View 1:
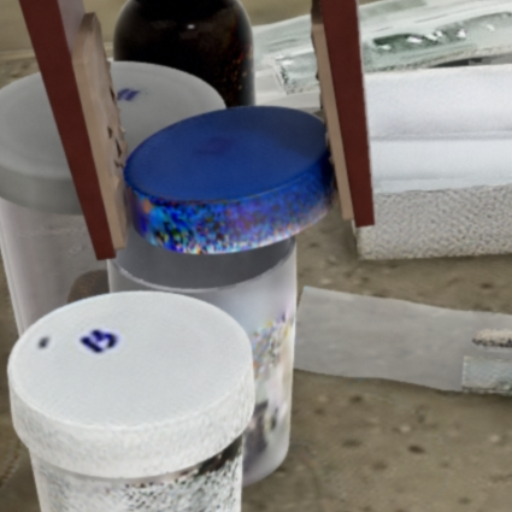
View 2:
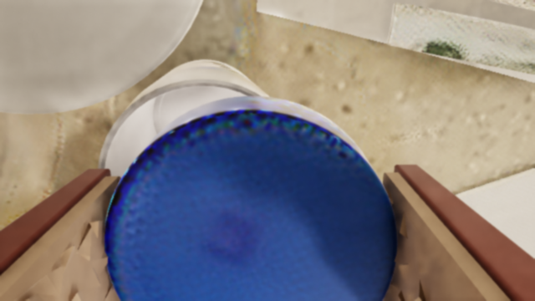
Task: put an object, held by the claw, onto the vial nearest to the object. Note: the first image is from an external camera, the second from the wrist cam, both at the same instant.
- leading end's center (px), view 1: x=237, y=201
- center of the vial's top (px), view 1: x=200, y=240
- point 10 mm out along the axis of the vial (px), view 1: x=198, y=194
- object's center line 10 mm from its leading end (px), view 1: x=227, y=154
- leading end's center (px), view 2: x=253, y=221
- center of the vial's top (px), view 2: x=205, y=182
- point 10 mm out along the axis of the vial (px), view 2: x=204, y=207
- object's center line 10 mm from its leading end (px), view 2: x=250, y=254
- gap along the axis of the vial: 10 mm
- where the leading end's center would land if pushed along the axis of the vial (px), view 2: x=247, y=195
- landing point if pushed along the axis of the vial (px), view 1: x=239, y=247

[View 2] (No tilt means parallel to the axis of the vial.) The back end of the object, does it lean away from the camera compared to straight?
No

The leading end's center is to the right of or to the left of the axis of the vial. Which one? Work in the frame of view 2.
right

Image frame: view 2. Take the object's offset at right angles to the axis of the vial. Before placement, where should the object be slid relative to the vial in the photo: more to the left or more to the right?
It should be slid more to the left.

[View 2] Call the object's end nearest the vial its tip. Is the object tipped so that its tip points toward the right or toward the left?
Its tip points toward the right.

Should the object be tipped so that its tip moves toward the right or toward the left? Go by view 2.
Its tip should move toward the left.

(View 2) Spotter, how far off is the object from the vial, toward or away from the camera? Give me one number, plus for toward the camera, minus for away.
-3 mm

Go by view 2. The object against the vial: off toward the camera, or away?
away
